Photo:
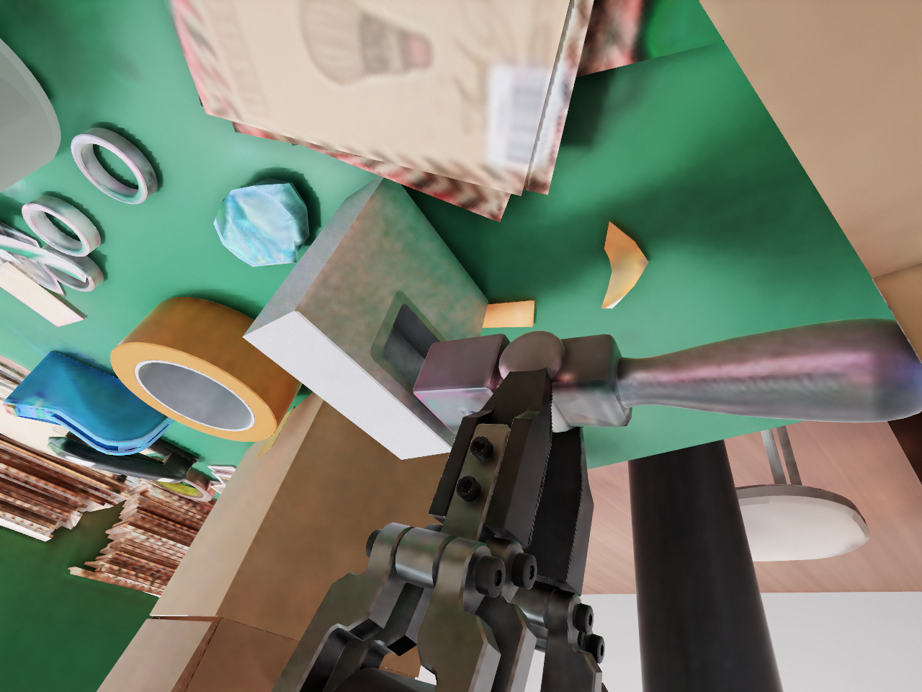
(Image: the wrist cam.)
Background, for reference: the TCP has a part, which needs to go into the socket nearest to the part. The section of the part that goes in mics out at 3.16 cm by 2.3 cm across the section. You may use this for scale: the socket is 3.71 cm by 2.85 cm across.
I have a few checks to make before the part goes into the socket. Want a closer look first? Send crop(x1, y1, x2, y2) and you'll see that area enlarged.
crop(190, 80, 750, 640)
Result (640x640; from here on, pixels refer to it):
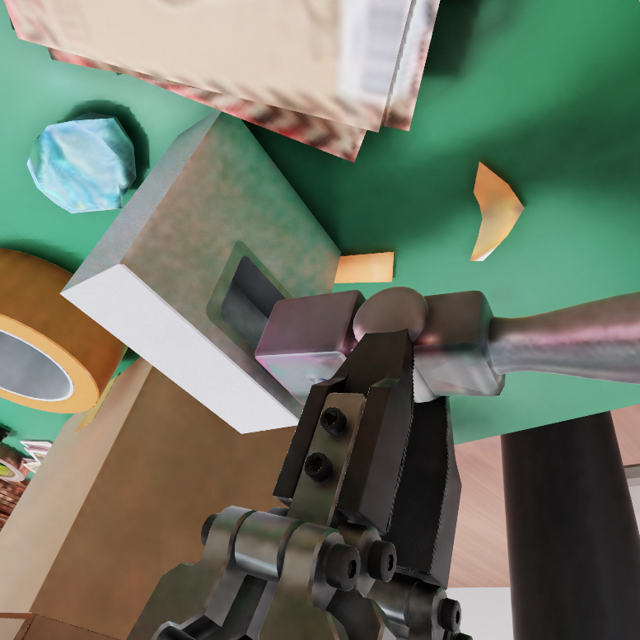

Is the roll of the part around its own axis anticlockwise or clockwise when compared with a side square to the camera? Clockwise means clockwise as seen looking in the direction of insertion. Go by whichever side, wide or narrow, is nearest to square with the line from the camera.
Clockwise
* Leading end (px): [288, 354]
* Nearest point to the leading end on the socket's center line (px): [278, 313]

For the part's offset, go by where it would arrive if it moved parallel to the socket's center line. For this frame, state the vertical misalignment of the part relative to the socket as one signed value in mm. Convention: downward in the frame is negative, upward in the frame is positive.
-14.2 mm

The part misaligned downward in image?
Yes
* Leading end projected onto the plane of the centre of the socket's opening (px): [275, 357]
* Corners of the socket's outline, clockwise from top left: [243, 252], [304, 319], [287, 381], [217, 314]
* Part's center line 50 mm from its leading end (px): [432, 345]

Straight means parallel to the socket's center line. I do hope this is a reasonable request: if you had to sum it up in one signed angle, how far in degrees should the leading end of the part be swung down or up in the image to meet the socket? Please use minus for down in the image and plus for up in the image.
-8.8°
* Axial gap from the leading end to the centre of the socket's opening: 5.6 mm
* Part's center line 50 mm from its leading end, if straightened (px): [428, 318]
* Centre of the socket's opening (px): [265, 317]

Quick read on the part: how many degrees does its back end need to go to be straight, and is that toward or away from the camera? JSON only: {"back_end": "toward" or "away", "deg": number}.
{"back_end": "away", "deg": 1.7}
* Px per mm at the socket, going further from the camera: 1.8

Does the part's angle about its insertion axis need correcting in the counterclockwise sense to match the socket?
No.

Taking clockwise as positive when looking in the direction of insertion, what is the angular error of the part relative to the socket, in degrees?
-2.0°
